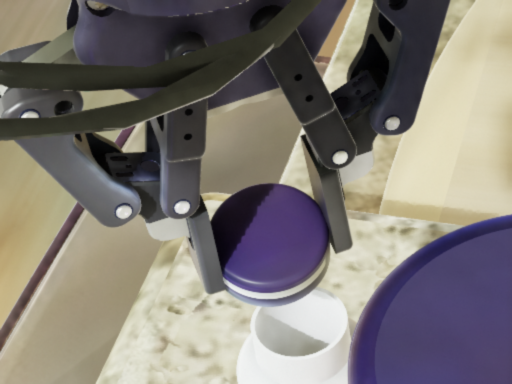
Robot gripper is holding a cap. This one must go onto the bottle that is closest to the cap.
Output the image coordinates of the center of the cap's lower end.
(270, 254)

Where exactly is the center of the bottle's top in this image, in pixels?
(298, 321)

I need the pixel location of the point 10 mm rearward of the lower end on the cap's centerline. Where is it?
(268, 239)

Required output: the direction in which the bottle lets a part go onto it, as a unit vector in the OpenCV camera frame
[0.13, 0.71, 0.70]

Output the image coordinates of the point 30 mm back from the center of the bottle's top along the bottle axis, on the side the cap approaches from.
(288, 263)

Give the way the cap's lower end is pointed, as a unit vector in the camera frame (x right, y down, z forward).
[0.08, 0.53, 0.84]

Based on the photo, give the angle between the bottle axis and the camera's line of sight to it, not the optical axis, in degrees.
41°

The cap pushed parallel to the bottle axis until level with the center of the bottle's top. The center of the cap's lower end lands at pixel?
(282, 318)

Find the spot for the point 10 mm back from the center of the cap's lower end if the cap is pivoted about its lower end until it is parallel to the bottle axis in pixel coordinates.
(267, 234)

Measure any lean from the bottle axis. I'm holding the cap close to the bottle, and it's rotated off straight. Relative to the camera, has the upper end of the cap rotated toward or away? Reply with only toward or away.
toward

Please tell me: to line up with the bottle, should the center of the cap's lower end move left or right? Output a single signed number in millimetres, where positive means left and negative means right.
-5.3

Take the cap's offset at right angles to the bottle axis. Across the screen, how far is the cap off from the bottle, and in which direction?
5.3 mm to the left

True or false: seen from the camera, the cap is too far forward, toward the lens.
False

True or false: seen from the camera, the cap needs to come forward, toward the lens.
True
